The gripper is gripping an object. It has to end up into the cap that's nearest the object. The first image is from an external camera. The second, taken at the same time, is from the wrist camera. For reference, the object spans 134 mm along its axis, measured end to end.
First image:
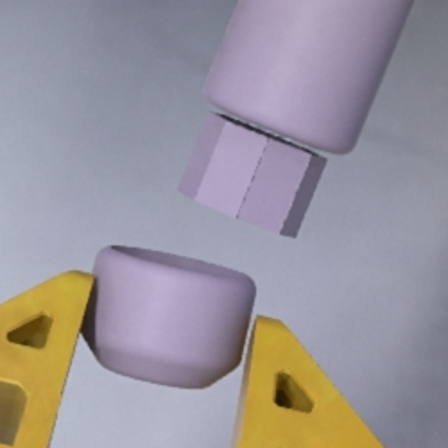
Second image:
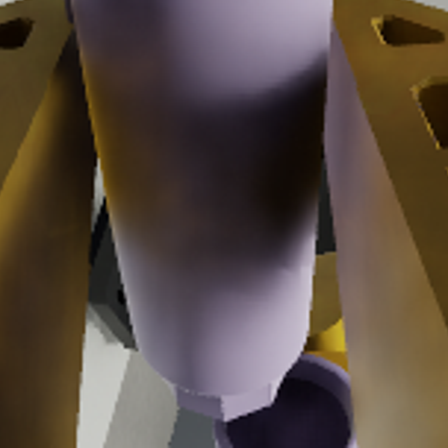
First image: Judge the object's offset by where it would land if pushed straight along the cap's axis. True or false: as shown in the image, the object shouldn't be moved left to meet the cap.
False

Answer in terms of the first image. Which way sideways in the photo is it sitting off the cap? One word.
right

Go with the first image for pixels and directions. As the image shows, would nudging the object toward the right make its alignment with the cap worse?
Yes

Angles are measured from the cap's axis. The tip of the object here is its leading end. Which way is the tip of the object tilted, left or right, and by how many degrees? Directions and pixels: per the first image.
Left, 10 degrees

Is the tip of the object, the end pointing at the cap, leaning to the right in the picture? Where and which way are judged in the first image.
No

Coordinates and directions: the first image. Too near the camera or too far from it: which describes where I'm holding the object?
Too far from it.

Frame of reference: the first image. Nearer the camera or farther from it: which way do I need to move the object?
Nearer the camera.
